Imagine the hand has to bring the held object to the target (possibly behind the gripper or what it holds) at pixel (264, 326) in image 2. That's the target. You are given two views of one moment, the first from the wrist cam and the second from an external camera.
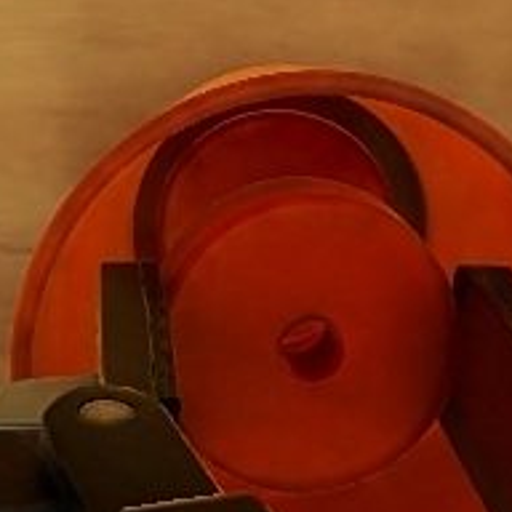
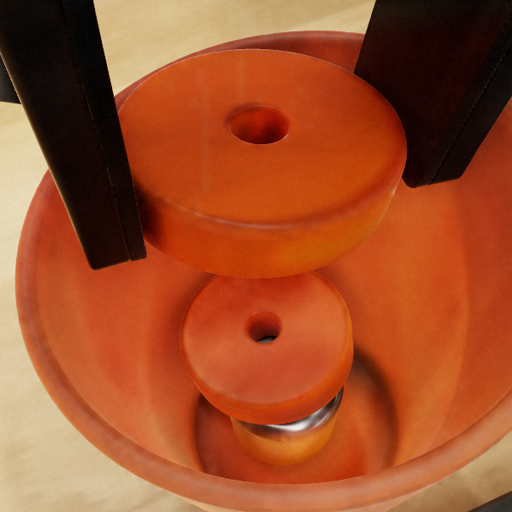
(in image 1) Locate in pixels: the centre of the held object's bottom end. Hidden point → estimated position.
(295, 324)

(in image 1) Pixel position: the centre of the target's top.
(277, 229)

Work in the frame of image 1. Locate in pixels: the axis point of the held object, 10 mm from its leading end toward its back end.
(310, 345)

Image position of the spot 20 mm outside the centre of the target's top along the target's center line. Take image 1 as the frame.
(282, 265)

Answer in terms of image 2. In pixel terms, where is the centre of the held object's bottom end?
(253, 181)

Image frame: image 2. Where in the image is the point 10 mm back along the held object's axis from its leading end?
(255, 119)

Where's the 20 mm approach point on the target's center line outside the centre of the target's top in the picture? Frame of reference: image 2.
(258, 275)

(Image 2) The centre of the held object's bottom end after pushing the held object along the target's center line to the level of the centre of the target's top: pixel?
(268, 327)

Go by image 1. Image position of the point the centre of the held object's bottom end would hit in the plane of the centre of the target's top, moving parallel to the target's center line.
(281, 232)

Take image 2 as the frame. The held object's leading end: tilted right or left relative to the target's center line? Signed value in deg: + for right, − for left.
-6

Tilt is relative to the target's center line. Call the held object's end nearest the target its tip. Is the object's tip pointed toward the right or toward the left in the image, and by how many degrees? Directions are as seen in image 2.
Toward the left, 6°

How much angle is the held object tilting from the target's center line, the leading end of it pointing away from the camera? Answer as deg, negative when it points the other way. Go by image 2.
-6

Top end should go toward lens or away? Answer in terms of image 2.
toward
